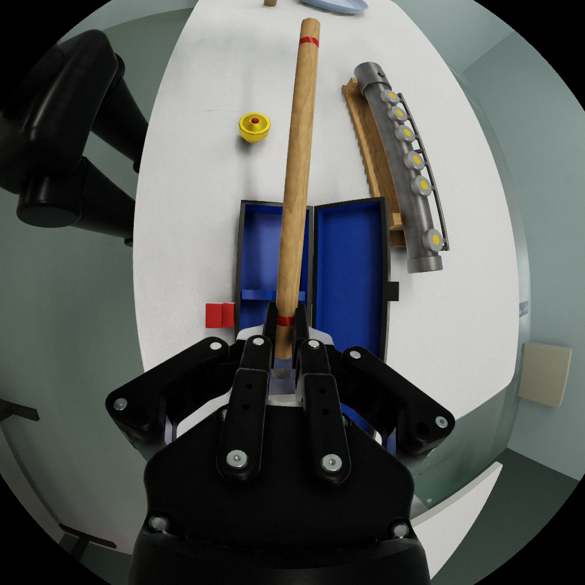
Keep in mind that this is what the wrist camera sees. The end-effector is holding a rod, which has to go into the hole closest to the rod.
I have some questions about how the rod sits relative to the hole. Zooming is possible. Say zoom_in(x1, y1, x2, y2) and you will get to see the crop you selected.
zoom_in(210, 300, 330, 420)
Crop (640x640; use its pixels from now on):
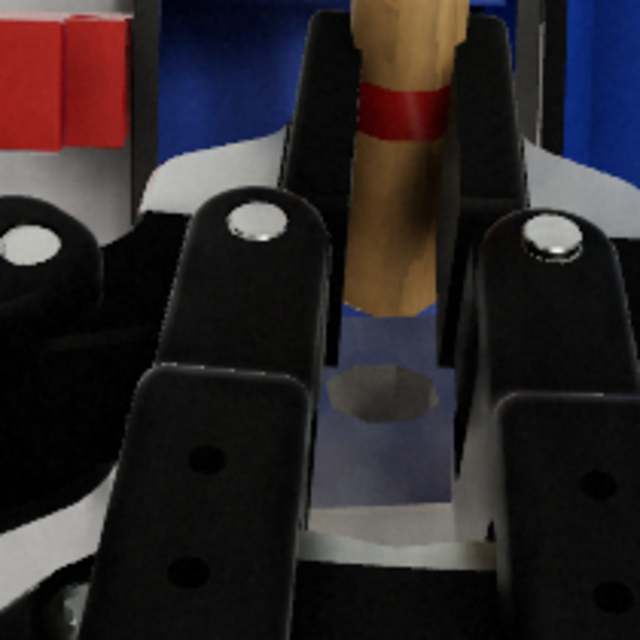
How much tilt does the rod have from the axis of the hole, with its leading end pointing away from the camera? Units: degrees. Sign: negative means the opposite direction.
3.5
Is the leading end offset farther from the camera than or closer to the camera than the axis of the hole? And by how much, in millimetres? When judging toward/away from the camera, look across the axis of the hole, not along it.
farther, 4.2 mm
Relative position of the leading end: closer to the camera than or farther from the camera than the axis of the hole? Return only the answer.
farther
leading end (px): [387, 293]
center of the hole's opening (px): [382, 392]
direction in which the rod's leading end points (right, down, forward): [-0.08, 0.96, 0.28]
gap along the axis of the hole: 11.4 mm
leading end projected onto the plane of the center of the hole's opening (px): [382, 374]
